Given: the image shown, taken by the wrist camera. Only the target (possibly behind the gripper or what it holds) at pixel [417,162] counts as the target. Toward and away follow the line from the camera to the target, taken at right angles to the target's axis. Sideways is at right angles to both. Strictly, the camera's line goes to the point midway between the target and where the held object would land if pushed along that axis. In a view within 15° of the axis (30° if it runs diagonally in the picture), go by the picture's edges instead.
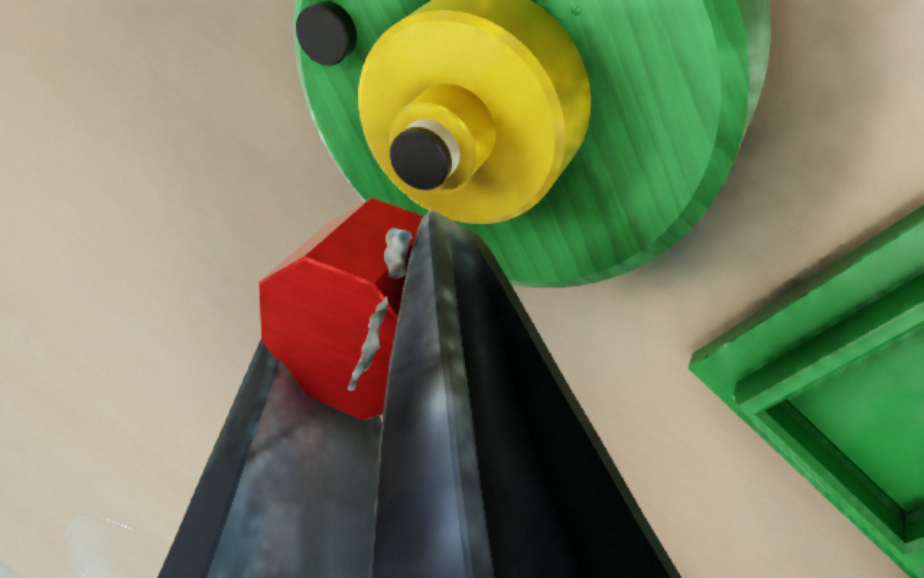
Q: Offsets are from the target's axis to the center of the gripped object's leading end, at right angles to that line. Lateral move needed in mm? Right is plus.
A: -8.0 mm
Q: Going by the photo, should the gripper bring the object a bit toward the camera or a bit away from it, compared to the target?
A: A bit toward the camera, 7.6 mm.
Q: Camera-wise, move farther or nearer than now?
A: Nearer
